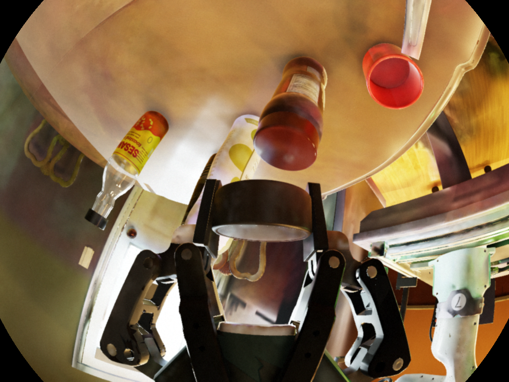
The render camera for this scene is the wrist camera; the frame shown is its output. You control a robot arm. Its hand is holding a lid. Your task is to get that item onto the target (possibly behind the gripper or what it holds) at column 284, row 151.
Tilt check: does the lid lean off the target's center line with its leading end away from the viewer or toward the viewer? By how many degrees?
toward, 5°
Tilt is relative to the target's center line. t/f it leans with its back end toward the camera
false
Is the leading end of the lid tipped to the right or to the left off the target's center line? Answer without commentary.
left
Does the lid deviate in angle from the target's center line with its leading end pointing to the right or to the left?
left
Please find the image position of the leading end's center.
(263, 199)
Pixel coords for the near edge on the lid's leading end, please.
(270, 178)
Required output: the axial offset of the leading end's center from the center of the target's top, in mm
35.0 mm
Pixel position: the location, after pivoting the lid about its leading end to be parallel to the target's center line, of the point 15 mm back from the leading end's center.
(254, 225)
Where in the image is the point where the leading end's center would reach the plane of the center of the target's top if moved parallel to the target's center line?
(278, 150)
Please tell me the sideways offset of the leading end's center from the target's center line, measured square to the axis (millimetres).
3.6 mm
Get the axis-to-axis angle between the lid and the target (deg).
15°
